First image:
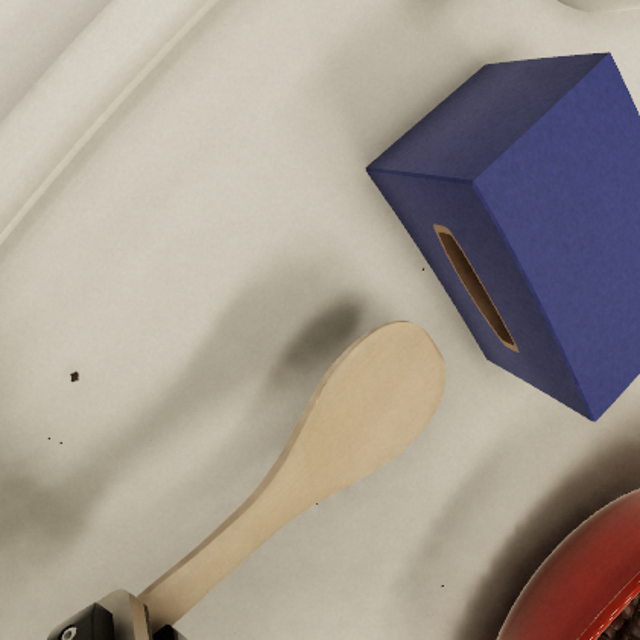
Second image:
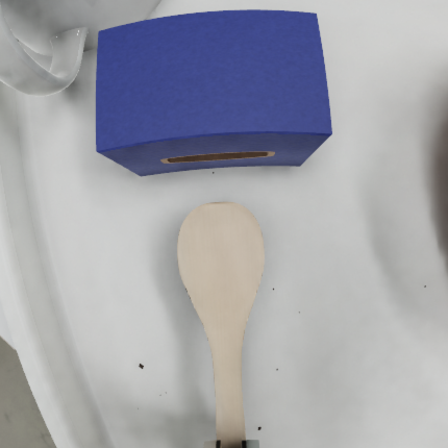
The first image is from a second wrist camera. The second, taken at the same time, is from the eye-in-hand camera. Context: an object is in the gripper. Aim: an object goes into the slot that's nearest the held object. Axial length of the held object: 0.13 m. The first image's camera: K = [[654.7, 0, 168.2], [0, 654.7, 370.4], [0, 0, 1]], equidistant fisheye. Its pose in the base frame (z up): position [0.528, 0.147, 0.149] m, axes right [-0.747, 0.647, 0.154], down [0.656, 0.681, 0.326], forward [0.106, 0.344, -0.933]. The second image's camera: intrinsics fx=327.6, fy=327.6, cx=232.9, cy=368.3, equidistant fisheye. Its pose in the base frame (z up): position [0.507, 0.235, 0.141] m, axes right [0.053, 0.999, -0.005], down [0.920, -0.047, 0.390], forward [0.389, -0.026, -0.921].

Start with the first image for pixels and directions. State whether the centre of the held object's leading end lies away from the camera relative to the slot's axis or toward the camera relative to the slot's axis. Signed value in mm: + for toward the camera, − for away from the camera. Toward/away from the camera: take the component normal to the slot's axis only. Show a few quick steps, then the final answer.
The first image: leading end at (433, 341), slot at (475, 289)
The second image: leading end at (218, 202), slot at (217, 156)
Let g be the gap along the axis, d the offset away from the first image's camera, and s the offset downward in the first image
s ≈ 2.1 mm
In the first image it looks 15.4 mm out along the axis: 0.95 g + 0.32 d = 15.4
In the second image it looks -0.7 mm across the axis (right is positive): 0.58 d + 0.81 s = -0.7
Solving: g = 17.6 mm, d = -4.1 mm
Answer: 4.1
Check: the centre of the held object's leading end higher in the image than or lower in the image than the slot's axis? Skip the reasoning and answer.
lower
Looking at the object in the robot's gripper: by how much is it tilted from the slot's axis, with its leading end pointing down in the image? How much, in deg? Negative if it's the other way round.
-4
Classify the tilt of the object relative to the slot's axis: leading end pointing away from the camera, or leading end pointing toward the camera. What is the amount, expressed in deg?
away, 6 degrees
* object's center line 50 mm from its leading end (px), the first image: (278, 498)
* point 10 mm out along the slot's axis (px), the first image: (447, 316)
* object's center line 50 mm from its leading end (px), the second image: (226, 343)
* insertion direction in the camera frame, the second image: [-0.05, -0.92, -0.39]
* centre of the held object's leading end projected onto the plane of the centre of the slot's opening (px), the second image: (215, 153)
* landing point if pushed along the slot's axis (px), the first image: (485, 292)
